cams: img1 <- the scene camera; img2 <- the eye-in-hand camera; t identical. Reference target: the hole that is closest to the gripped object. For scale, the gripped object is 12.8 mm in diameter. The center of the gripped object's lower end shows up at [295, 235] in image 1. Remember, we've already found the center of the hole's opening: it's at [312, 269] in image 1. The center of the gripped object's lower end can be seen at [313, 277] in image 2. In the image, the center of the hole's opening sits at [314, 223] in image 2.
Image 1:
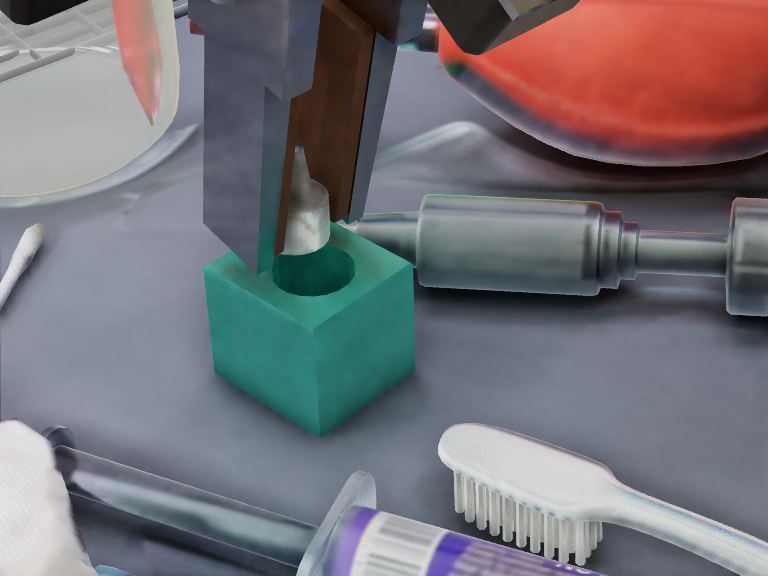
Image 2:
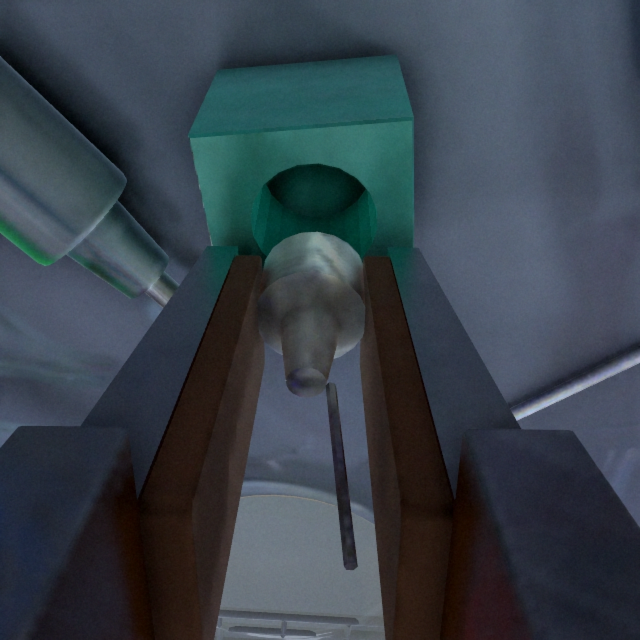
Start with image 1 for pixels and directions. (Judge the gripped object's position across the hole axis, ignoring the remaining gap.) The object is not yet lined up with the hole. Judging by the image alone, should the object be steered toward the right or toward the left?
Toward the right
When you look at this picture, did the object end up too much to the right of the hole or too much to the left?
left
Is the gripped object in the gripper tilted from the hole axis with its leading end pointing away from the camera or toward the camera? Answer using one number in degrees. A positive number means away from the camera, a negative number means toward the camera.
0
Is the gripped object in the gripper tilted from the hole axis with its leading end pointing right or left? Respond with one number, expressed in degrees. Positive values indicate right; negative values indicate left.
-1
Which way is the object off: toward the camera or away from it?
Away from the camera, 3.5 mm.
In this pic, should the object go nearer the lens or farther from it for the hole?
Nearer
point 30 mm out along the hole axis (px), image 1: [304, 135]
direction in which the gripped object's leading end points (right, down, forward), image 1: [0.01, 0.80, 0.61]
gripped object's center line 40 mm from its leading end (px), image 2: [293, 556]
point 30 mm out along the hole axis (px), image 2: [306, 379]
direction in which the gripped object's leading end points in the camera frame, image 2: [0.03, -0.59, 0.80]
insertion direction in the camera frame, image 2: [0.02, -0.60, 0.80]
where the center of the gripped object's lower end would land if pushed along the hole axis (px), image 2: [314, 253]
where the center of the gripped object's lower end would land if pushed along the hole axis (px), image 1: [297, 259]
